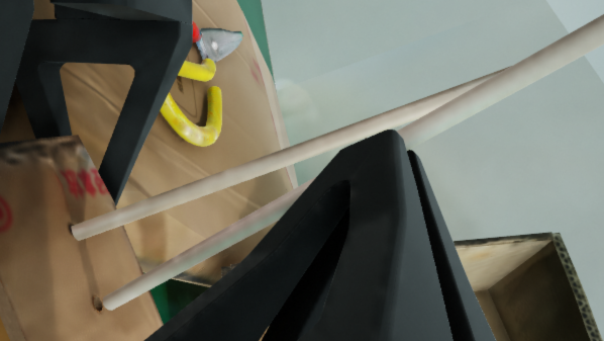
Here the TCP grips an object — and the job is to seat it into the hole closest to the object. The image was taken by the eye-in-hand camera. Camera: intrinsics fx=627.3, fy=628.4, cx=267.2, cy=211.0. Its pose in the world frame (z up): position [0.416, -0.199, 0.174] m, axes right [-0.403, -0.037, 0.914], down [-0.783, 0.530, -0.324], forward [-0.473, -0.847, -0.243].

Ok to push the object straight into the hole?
Not yet. Tilt the object's rear end 7° toward the bottom of the picture and 21° to the far side, pivoting on its leading end. Move the object 0.8 mm toward the top of the picture and 1.9 mm to the far side. Then guide it straight in.

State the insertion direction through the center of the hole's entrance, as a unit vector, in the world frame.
[0.00, 0.00, -1.00]

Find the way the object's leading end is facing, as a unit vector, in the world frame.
[-0.29, -0.23, -0.93]
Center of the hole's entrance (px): (98, 303)
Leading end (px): (108, 303)
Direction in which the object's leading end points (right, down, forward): [-0.72, 0.40, 0.56]
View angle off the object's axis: 40°
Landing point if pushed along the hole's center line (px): (95, 307)
